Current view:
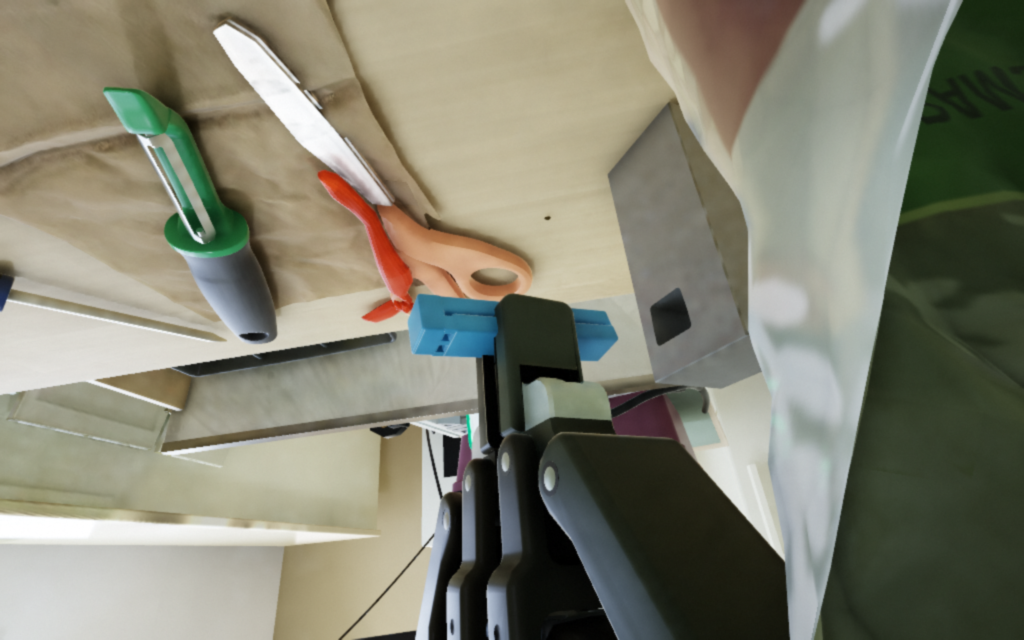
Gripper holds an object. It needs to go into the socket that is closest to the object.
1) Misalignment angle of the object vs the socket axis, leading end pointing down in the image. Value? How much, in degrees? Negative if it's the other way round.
-4
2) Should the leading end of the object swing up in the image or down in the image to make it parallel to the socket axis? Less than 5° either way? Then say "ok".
ok
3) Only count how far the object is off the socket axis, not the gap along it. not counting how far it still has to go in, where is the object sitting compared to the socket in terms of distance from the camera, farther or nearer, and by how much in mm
nearer, 8 mm
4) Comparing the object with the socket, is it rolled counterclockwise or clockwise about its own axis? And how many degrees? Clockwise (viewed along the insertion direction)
12° counterclockwise
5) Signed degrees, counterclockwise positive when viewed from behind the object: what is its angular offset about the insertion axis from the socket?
+12
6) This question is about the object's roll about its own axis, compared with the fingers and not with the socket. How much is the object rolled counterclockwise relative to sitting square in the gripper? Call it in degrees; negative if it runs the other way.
11
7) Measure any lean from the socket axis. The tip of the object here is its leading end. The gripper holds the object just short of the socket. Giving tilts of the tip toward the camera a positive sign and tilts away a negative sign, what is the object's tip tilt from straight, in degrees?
-3°
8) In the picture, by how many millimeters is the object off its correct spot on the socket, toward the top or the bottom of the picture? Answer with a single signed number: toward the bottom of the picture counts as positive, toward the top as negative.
+9 mm
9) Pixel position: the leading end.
(604, 336)
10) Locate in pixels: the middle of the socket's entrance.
(668, 316)
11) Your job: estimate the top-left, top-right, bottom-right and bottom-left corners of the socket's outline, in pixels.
(648, 308), (680, 285), (692, 326), (657, 347)
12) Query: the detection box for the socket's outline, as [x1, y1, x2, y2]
[648, 285, 692, 347]
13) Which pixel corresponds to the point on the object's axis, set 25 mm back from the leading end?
(534, 332)
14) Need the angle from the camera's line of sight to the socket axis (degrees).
48
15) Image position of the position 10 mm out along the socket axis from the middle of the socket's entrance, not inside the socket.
(646, 313)
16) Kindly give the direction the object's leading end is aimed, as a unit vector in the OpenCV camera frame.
[0.89, 0.06, 0.45]
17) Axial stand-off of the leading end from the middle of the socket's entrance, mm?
31 mm
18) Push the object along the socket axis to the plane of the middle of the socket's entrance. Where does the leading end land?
(680, 346)
